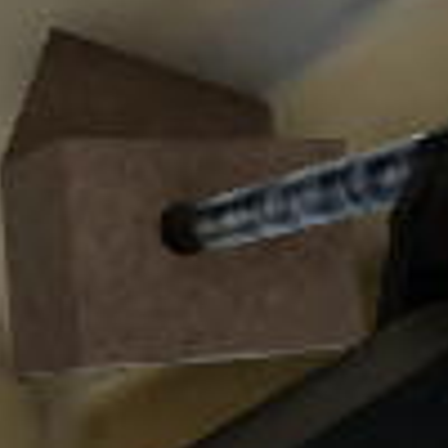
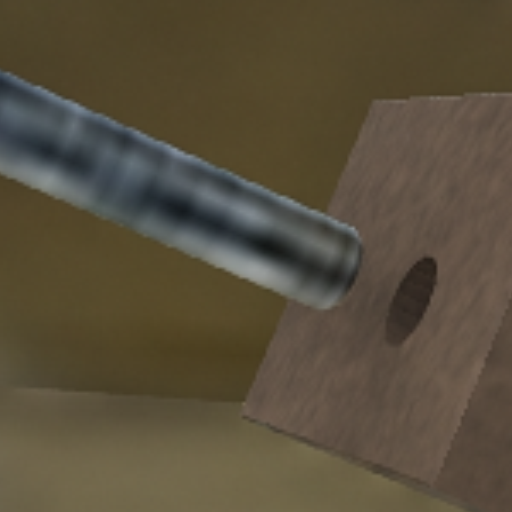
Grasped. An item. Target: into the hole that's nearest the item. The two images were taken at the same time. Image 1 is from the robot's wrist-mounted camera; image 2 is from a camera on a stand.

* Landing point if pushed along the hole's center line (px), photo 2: [403, 299]
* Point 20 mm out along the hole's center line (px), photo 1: [247, 211]
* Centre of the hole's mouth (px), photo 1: [183, 229]
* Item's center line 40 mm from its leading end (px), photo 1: [370, 180]
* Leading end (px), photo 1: [210, 224]
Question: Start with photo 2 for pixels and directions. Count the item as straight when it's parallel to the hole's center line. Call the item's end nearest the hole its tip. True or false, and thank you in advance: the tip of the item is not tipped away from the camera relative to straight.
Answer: True
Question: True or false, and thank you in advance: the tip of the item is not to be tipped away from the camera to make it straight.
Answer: False
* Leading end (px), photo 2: [347, 274]
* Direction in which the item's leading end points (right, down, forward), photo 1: [-0.62, 0.19, 0.76]
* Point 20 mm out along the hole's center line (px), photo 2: [208, 208]
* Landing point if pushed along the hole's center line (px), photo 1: [193, 229]
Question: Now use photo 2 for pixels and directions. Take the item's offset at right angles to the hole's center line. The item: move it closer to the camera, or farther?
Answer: Closer
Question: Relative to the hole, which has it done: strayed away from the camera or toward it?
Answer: away
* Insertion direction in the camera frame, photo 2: [0.81, 0.39, 0.44]
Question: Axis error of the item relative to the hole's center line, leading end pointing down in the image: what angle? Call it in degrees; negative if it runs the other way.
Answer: -1
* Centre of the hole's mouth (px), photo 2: [410, 301]
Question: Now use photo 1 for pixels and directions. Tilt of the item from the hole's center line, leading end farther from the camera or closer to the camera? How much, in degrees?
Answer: Closer, 4°
